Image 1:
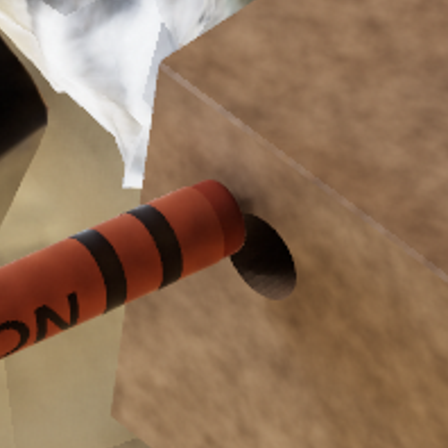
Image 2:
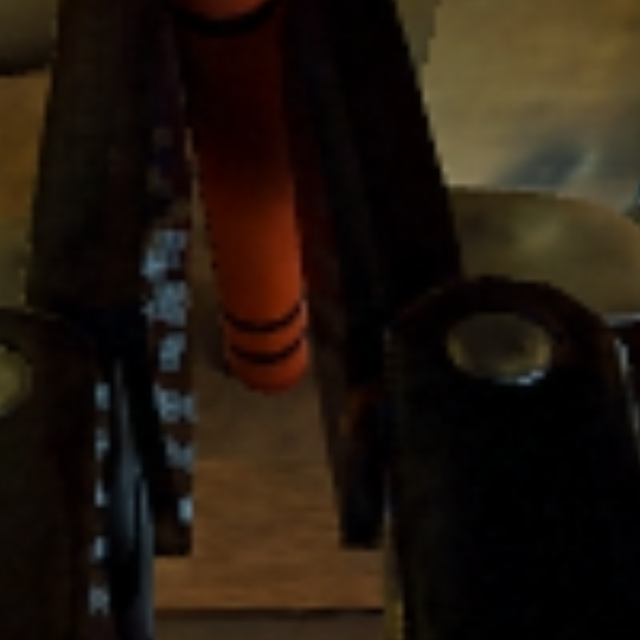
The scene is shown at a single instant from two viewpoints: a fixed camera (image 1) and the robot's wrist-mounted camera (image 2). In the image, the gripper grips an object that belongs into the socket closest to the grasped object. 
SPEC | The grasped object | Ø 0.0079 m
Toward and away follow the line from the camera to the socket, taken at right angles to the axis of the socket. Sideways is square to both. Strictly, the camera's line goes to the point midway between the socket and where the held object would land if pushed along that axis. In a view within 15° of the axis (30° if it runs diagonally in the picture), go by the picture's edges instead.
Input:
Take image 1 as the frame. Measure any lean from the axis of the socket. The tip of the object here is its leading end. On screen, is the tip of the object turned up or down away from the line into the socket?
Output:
down
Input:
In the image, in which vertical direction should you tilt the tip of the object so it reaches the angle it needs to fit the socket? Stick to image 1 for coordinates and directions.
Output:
Up
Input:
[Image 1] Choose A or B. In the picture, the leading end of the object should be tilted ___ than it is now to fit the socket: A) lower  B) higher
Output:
B
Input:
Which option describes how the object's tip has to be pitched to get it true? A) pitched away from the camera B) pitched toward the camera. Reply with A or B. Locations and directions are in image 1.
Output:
A
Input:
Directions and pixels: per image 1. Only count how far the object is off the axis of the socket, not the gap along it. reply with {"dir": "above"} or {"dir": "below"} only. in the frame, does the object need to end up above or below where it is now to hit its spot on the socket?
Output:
{"dir": "below"}
